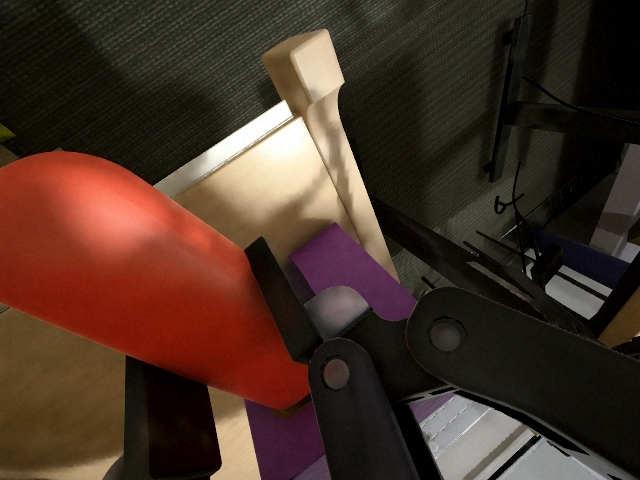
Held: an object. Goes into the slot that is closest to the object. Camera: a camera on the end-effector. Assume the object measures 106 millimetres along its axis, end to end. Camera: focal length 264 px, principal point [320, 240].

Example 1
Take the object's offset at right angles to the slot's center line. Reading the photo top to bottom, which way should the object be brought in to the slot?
Toward the top
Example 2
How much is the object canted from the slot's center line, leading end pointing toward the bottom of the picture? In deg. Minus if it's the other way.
-4
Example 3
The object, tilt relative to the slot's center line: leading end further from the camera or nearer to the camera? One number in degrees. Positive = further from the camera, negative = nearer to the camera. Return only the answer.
-4
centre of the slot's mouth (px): [313, 367]
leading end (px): [308, 365]
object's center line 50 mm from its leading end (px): [221, 316]
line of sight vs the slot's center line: 31°
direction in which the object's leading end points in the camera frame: [0.50, 0.59, 0.63]
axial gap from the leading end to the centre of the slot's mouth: 3.9 mm
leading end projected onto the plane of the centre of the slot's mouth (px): [312, 368]
